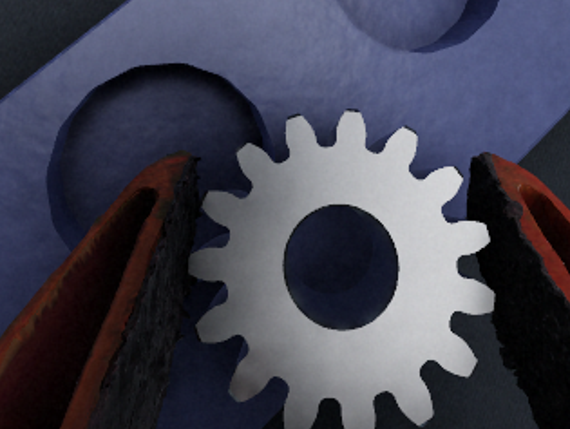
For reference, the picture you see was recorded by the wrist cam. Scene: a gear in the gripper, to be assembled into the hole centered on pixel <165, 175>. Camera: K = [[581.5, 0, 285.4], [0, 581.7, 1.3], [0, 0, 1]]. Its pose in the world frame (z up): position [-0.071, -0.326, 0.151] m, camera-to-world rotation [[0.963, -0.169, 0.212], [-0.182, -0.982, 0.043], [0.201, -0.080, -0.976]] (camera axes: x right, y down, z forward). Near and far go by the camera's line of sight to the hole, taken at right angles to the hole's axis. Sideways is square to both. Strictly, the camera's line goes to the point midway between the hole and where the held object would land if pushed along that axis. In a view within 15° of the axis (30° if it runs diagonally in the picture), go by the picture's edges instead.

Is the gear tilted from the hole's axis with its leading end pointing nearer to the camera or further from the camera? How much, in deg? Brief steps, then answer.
If it were straight, the gear would be seen about 24° from end-on
It's seen about 6° from end-on
Its tail end leans 24 - 6 = 18° nearer to the camera, so its leading end points further from the camera
So: 18° further
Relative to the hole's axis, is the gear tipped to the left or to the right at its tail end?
left
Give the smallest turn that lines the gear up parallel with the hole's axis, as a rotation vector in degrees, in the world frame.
[15, 9, 0]
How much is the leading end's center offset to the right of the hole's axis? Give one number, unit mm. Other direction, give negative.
21.2
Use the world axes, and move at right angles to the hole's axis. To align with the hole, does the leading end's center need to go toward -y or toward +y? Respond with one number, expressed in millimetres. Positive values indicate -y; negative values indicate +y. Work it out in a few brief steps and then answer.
Move to the right ≈ -21.2 mm, along [0.96, 0.27, 0.00]
Move further from the camera ≈ -21.7 mm, along [0.27, -0.96, 0.00]
y: -21.2 × 0.27 + -21.7 × -0.96 = 15.1 mm
So: -15.1
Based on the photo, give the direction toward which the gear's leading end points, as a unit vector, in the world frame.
[0.16, -0.26, -0.95]
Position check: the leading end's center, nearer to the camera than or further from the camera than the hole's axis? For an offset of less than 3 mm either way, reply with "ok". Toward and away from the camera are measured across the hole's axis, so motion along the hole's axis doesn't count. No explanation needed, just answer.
further
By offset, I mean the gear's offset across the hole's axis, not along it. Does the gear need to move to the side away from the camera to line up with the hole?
No
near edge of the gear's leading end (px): [276, 136]
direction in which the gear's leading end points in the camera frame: [0.01, 0.30, 0.95]
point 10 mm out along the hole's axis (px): [165, 187]
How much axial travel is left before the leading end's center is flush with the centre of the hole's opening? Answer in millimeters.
Unclear when looking along the axis: roughly 12 to 25 mm. A side view would help.
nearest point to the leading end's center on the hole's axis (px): [165, 195]
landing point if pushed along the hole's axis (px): [308, 220]
